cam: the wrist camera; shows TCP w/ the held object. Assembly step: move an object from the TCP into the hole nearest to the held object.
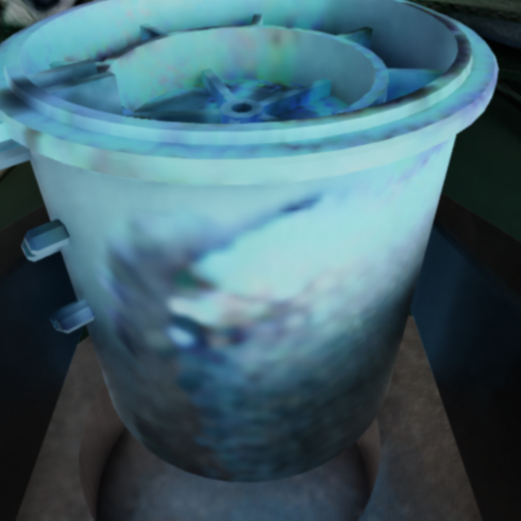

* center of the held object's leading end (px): (248, 337)
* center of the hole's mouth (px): (230, 419)
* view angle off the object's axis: 38°
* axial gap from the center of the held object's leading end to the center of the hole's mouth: 16.9 mm
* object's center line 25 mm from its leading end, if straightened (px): (246, 220)
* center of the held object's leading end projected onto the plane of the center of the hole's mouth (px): (250, 400)
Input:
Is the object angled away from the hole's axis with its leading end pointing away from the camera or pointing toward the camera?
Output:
away
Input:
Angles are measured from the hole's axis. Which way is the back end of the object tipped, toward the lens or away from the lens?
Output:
Toward the lens
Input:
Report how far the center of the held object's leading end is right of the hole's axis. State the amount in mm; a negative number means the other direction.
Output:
4.0
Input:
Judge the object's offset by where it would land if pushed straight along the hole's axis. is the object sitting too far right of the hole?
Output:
yes
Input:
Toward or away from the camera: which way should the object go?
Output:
Toward the camera
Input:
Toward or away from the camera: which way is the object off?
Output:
Away from the camera
